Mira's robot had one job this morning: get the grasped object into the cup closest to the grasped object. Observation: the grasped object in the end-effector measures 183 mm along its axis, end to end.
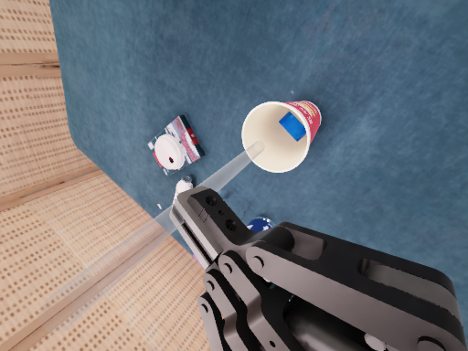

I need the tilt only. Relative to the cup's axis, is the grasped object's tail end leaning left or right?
Right

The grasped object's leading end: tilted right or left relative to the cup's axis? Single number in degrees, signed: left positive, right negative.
+6

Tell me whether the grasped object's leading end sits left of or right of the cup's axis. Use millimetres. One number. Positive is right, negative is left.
-1.4
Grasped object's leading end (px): (259, 146)
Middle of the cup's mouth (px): (272, 139)
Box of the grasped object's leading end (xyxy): [254, 140, 264, 151]
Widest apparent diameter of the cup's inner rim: 68 px
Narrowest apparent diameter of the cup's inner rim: 62 px
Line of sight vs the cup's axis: 28°
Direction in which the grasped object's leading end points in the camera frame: [0.45, -0.40, 0.80]
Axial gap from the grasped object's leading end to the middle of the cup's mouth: 29.3 mm
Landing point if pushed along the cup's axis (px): (271, 138)
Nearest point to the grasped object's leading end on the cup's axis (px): (260, 147)
